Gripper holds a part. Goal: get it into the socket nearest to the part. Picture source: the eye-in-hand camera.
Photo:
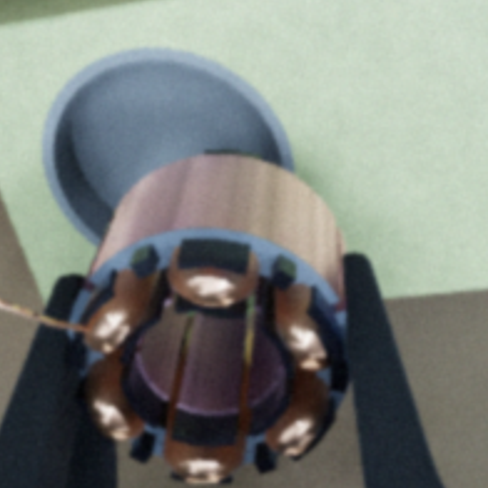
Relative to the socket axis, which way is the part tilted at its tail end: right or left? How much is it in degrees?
3° right
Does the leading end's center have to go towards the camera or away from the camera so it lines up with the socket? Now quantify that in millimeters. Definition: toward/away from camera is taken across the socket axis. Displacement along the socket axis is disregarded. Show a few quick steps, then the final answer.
Leading end at [227, 252], socket at [166, 170]
Gap along the axis ≈ 14.6 mm
Pushed straight in, it lands at [241, 205]
Its miss has a component of 6.4 px away from the camera
Scale that way ≈ 5.07 px/mm
Offset = 6.4 / 5.07 = 1.3 mm
So: 1.3 mm towards
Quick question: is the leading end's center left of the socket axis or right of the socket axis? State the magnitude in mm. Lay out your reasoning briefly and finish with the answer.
Leading end at [227, 252], socket at [166, 170]
Gap along the axis ≈ 14.6 mm
Pushed straight in, it lands at [241, 205]
Its miss has a component of 81.5 px right
Scale that way ≈ 5.95 px/mm
Offset = 81.5 / 5.95 = 13.7 mm
So: 13.7 mm right
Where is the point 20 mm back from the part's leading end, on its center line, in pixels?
[215, 321]
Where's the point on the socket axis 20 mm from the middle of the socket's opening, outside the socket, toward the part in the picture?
[138, 233]
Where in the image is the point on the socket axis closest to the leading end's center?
[146, 215]
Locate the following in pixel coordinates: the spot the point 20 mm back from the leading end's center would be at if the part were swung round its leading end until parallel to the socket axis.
[203, 330]
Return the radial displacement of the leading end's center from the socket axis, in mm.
13.8
